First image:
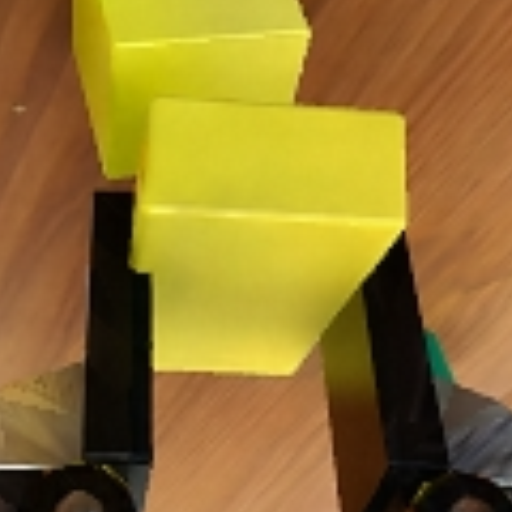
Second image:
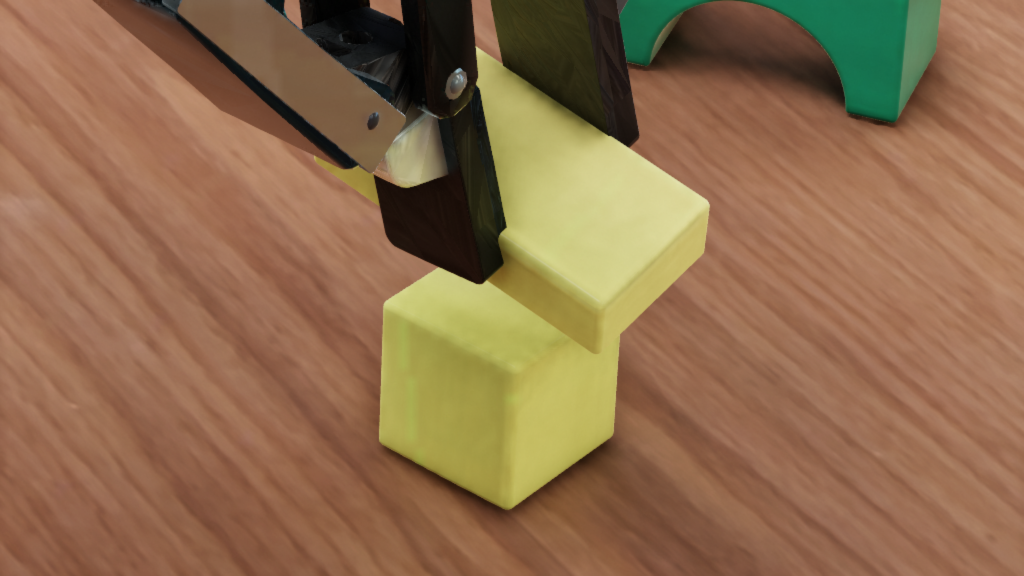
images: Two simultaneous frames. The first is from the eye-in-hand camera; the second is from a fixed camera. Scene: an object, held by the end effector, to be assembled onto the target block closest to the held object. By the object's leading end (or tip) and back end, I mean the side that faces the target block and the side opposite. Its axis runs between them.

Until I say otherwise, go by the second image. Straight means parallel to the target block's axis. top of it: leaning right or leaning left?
right

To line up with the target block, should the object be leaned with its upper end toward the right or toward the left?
Its upper end should be leaned toward the left.

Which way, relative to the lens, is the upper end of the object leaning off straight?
Toward the lens

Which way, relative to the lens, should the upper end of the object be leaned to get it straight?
Away from the lens

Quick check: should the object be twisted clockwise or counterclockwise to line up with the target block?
clockwise

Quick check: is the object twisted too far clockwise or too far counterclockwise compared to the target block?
counterclockwise

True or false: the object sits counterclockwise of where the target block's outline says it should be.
True.
